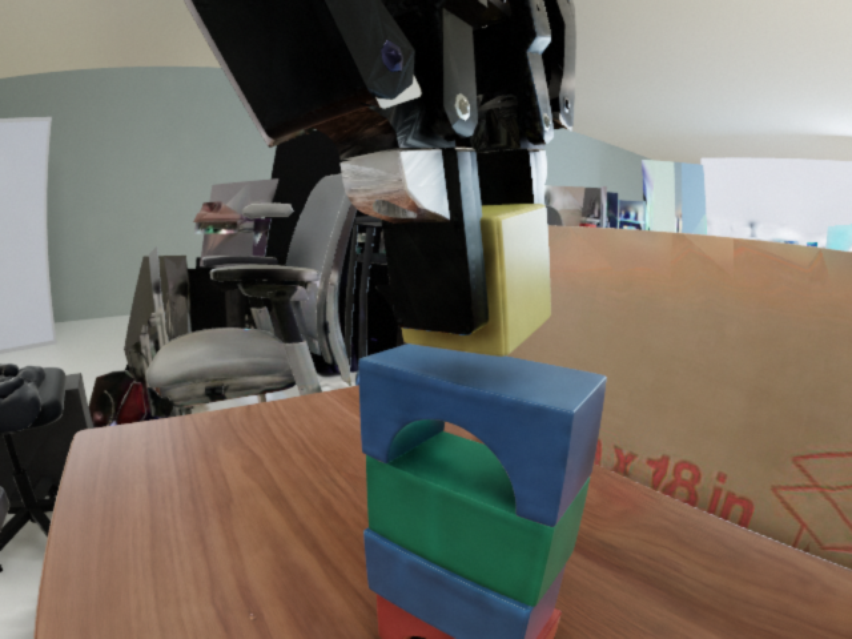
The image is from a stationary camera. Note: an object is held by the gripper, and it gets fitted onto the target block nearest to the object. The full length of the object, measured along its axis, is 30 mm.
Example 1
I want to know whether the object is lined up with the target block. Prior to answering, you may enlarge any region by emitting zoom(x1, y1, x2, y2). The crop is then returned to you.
zoom(310, 100, 750, 540)
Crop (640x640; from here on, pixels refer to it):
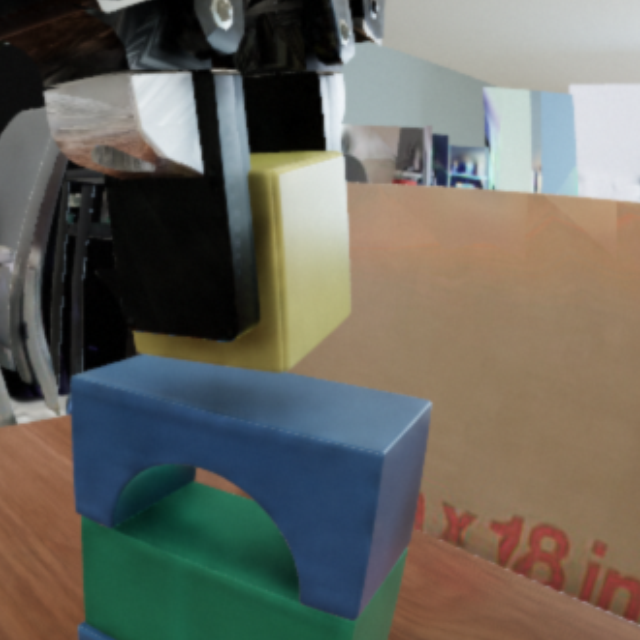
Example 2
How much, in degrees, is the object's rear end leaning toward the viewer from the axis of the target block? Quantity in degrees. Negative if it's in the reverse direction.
8
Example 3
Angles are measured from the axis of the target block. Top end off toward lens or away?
toward
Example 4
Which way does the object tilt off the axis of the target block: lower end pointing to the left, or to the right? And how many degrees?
Right, 7 deg
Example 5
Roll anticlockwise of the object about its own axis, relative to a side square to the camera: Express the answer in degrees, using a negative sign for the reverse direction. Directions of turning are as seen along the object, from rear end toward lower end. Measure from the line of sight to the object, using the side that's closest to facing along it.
-30
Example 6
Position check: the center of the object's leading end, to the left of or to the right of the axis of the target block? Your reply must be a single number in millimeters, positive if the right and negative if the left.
-0.5
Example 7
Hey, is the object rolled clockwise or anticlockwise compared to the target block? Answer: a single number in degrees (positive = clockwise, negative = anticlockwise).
-1
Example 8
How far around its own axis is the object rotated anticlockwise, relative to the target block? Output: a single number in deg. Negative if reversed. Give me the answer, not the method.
1
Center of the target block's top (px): (247, 388)
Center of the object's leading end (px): (247, 334)
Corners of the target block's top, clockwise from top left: (67, 375), (161, 346), (433, 398), (383, 453)
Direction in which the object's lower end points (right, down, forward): [0.12, 0.94, 0.31]
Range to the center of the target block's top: 11.4 cm
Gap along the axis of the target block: 9.6 mm
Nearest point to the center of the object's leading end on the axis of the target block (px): (250, 335)
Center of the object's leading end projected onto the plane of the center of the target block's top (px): (245, 387)
